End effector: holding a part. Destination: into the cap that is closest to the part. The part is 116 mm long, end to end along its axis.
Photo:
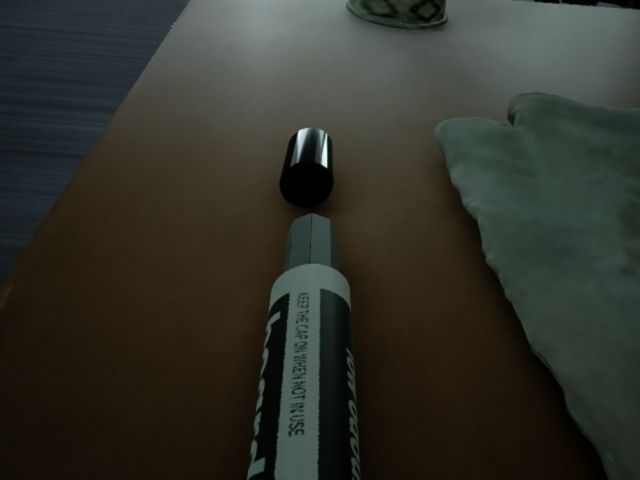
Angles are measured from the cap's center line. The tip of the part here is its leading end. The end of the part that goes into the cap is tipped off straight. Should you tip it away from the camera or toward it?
toward

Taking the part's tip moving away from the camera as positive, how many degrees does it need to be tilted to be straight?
-5°

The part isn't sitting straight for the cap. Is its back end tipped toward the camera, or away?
Toward

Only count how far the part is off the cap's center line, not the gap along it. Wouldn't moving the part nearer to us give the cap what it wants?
No

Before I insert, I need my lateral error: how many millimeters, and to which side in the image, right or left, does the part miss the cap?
3 mm, right

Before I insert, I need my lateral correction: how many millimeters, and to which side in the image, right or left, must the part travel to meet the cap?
3 mm, left
